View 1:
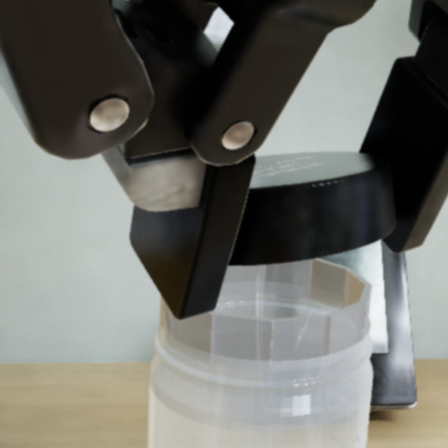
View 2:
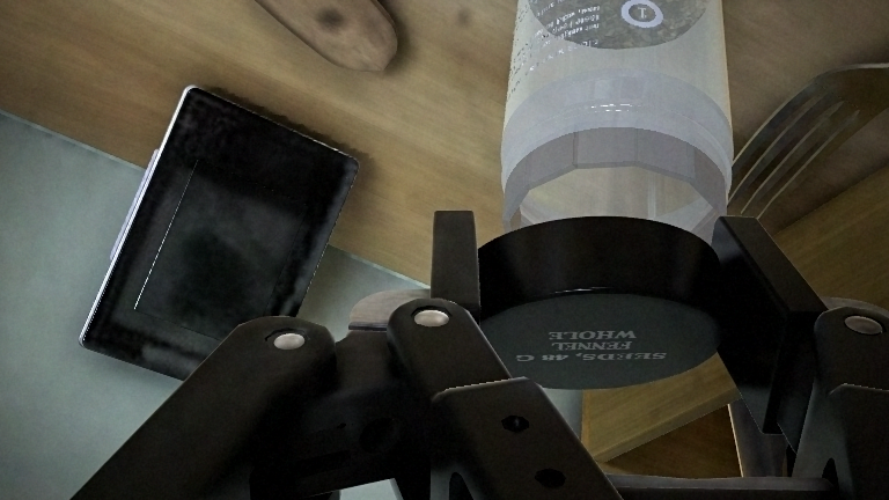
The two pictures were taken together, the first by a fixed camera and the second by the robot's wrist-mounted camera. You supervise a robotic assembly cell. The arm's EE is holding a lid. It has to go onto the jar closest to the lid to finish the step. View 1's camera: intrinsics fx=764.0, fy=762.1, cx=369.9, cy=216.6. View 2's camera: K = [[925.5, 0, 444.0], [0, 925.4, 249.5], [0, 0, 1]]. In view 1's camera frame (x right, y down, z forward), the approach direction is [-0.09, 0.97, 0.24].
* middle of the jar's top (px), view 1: (268, 281)
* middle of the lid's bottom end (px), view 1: (280, 233)
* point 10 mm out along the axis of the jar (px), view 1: (271, 233)
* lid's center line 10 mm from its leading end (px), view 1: (275, 185)
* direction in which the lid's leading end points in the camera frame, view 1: [0.08, 0.97, 0.21]
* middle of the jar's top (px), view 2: (613, 233)
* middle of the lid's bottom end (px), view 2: (586, 279)
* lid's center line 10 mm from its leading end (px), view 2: (589, 329)
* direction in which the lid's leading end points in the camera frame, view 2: [0.01, -0.89, 0.46]
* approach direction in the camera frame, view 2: [0.12, -0.81, 0.58]
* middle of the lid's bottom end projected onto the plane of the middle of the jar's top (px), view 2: (588, 240)
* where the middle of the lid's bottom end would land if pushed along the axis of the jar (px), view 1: (277, 274)
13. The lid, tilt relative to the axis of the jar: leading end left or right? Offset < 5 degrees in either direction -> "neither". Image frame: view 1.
right
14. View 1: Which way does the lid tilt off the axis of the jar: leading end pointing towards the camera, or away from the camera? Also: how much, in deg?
towards, 3 degrees
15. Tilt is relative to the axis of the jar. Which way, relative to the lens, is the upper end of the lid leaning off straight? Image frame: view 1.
Away from the lens
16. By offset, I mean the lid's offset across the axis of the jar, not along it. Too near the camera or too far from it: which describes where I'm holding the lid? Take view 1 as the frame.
Too far from it.
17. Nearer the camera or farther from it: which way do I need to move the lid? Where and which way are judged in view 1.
Nearer the camera.
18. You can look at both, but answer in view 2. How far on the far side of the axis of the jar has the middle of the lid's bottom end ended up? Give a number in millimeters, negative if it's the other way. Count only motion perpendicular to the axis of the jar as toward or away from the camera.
2
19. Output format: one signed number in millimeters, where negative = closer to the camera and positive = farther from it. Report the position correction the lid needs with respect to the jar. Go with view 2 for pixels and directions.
-2
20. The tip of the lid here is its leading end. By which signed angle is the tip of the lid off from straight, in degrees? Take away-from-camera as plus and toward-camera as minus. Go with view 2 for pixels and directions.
-8°
